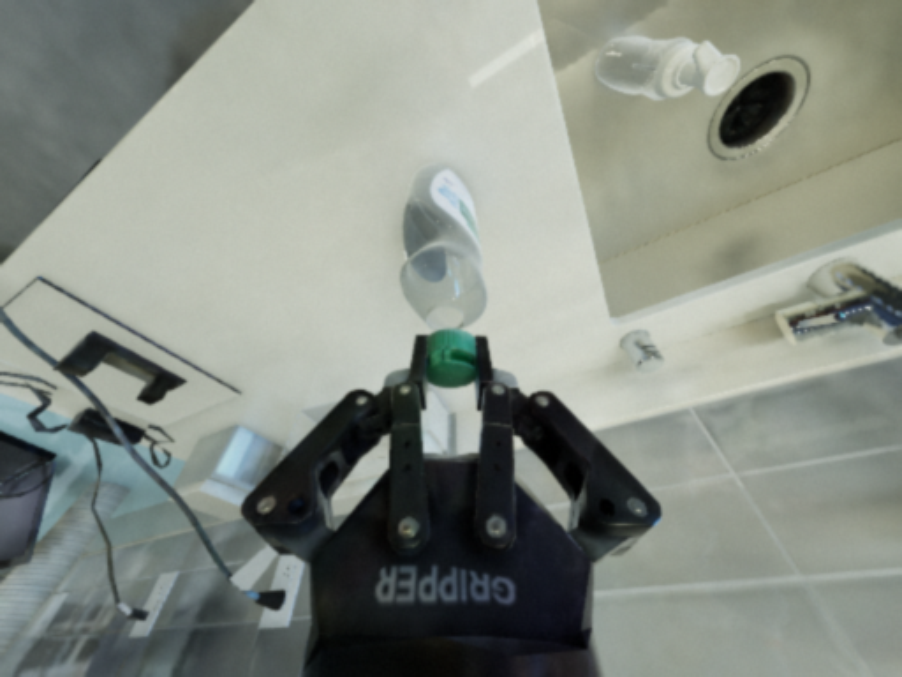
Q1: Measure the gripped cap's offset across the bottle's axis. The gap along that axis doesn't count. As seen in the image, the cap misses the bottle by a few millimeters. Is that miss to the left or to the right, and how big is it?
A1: To the right, 3 mm

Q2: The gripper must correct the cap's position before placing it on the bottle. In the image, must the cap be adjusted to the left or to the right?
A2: To the left

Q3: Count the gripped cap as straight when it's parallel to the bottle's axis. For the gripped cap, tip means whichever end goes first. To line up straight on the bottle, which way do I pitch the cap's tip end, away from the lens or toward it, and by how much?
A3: Away from the lens, 10.6°

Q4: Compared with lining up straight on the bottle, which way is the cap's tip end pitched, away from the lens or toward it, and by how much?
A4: Toward the lens, 10.6°

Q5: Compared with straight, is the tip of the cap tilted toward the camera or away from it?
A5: The tip is tilted 10.6° toward the camera.
